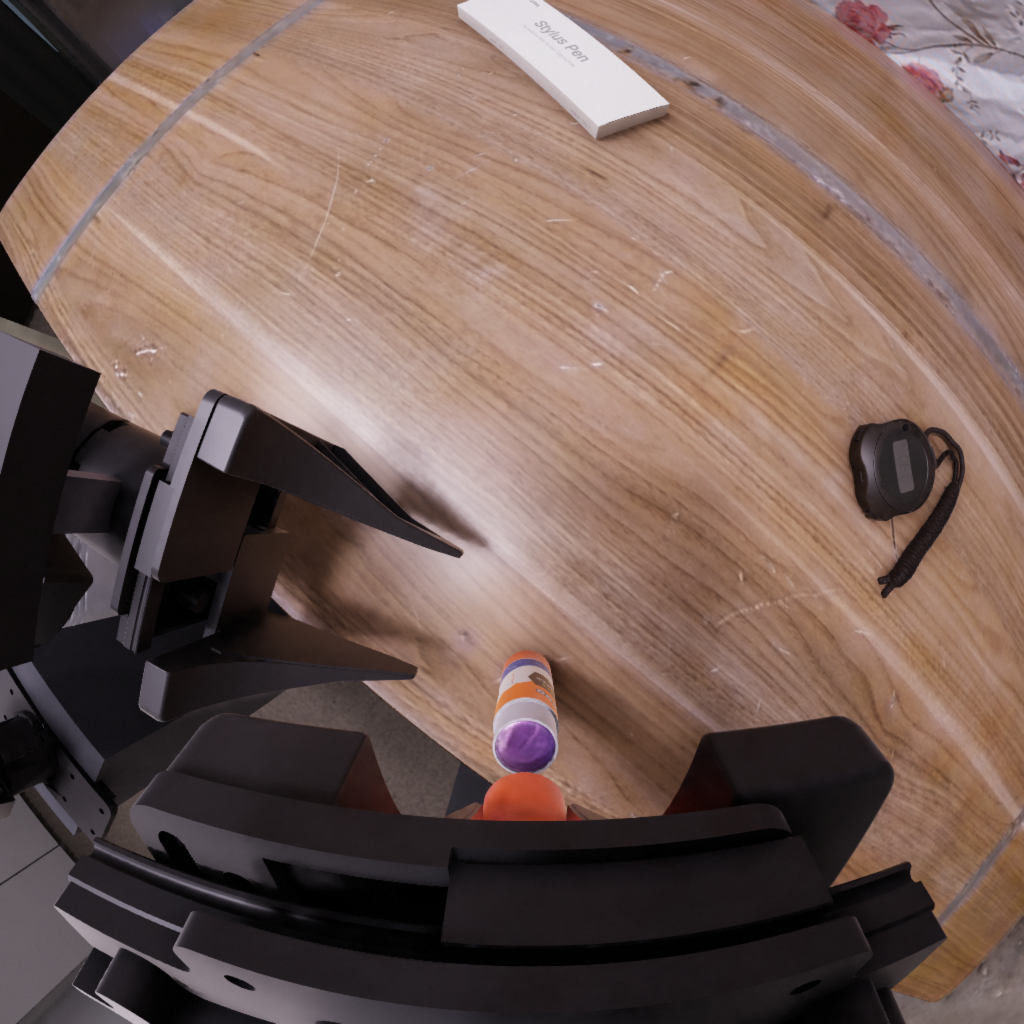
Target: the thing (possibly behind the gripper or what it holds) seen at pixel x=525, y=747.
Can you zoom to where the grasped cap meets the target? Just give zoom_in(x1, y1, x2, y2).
zoom_in(420, 690, 600, 870)
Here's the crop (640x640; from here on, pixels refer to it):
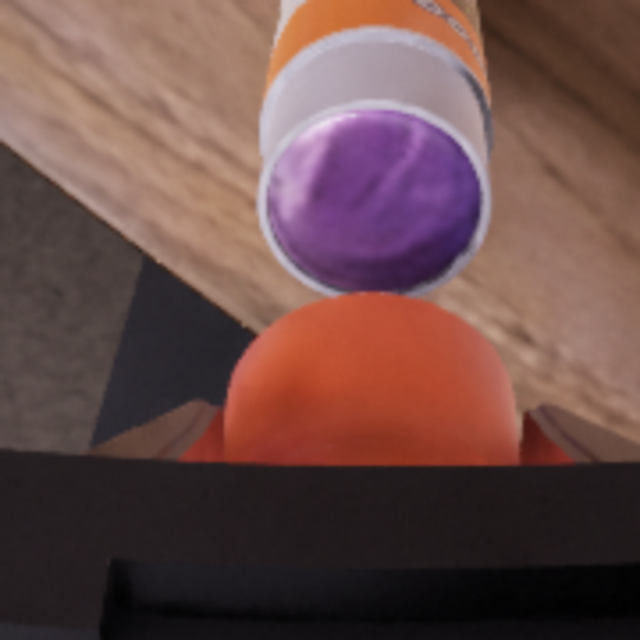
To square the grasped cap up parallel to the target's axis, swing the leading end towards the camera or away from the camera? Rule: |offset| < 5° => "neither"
neither
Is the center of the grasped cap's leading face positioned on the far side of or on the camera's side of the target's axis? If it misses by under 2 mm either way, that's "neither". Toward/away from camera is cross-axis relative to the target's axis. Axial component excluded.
Far side
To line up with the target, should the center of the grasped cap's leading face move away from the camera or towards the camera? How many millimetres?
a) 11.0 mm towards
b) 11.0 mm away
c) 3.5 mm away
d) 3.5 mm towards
a
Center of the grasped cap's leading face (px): [370, 413]
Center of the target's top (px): [374, 206]
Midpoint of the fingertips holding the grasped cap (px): [360, 442]
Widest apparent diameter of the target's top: 235 px
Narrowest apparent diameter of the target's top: 203 px
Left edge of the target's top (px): [256, 203]
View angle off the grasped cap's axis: 31°
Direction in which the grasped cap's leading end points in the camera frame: [0.02, 0.03, 1.00]
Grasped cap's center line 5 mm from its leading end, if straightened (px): [369, 440]
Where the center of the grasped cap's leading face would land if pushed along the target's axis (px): [373, 295]
